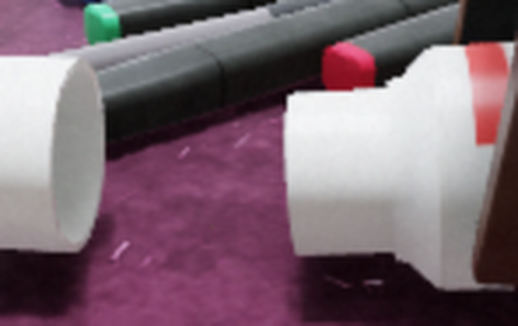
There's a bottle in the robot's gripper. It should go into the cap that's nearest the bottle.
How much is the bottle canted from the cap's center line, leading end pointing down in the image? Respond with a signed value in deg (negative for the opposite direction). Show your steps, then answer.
Leading end at (294, 174)
20 mm back along its center line: (426, 168)
If it were straight, that would be at (425, 180)
The difference has a component of 11.4 px up in the image
At about 6.59 px/mm, that's 11.4 / 6.59 = 1.7 mm
Its rear end leans asin(1.7 / 20) = 5° that way, so its leading end points down in the image
Final answer: 5
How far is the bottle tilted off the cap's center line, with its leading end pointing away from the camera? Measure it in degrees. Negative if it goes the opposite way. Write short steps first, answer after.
If it were straight, the bottle would be seen about 87° from end-on
It's seen about 84° from end-on
Its rear end leans 87 - 84 = 3° towards the camera, so its leading end points away from the camera
Final answer: 3
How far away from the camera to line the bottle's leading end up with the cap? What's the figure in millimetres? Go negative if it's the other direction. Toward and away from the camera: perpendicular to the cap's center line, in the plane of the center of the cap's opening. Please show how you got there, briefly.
Leading end at (294, 174), cap at (80, 155)
Gap along the axis ≈ 33.9 mm
Pushed straight in, it lands at (81, 165)
Its miss has a component of 1.2 px away from the camera
Scale that way ≈ 1.78 px/mm
Offset = 1.2 / 1.78 = 0.7 mm
Final answer: -0.7
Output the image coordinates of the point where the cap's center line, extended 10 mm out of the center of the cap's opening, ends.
(142, 158)
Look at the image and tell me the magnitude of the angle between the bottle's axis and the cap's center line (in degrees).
6 degrees
